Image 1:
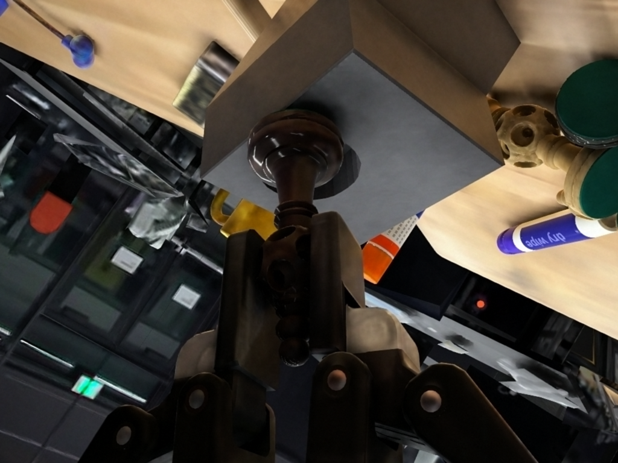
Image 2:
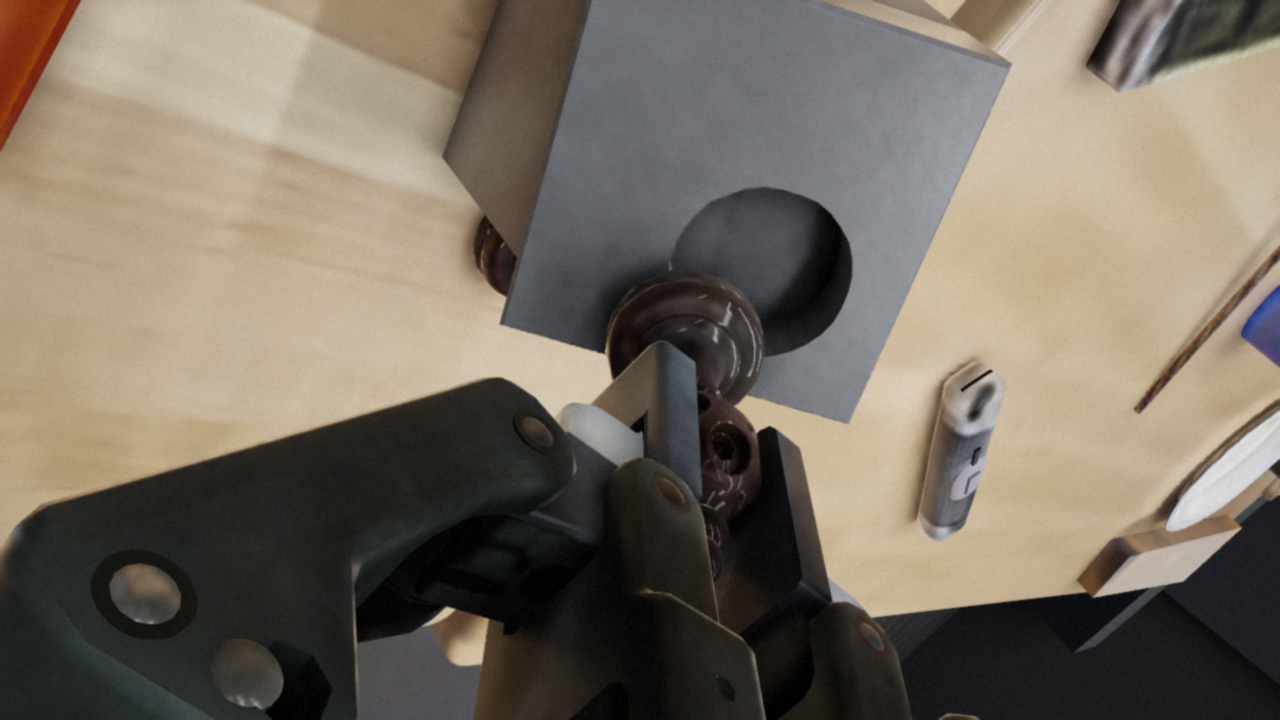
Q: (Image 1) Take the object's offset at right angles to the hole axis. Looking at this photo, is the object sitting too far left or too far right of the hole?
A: It's sitting too far left.
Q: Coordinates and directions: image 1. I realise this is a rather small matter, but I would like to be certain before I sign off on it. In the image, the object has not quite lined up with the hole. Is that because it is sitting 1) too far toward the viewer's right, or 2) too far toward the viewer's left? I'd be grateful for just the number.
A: 2
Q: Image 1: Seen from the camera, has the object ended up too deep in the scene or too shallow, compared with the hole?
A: Too shallow
